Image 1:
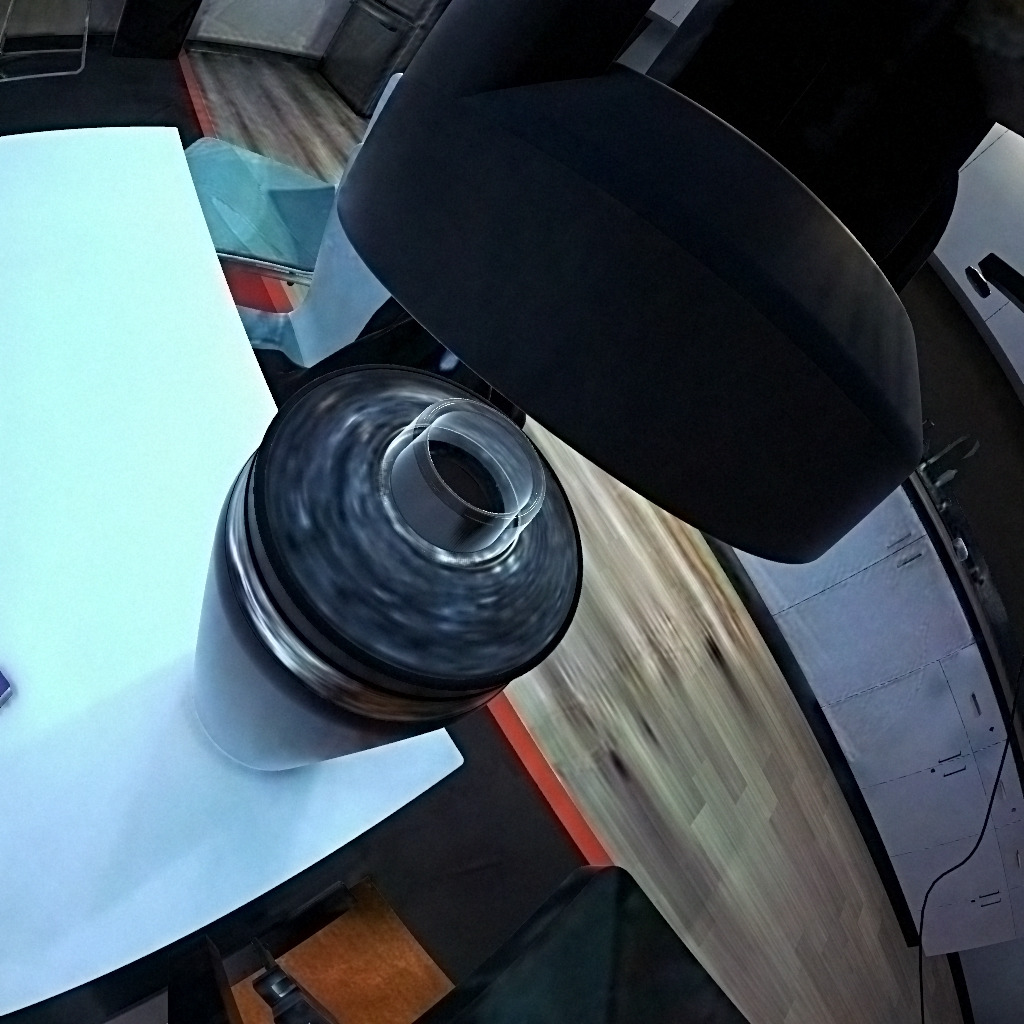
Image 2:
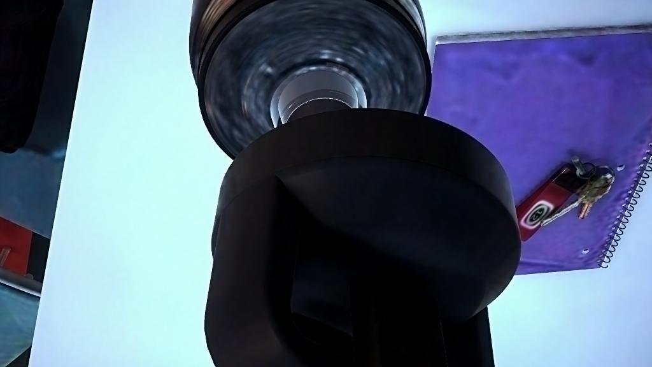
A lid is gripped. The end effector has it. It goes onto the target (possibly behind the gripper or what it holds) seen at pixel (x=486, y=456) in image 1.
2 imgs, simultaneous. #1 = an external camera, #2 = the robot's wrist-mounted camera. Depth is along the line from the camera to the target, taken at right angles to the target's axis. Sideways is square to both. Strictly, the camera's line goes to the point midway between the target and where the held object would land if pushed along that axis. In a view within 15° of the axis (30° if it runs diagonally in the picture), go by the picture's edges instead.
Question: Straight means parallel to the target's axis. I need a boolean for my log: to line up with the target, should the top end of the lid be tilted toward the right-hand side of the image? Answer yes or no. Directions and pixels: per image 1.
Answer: yes

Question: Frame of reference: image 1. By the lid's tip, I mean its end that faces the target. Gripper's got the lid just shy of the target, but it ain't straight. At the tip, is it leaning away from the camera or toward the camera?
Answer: Toward

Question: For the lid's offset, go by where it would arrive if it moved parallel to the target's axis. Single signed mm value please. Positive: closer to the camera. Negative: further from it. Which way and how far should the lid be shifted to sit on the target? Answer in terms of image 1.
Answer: -7
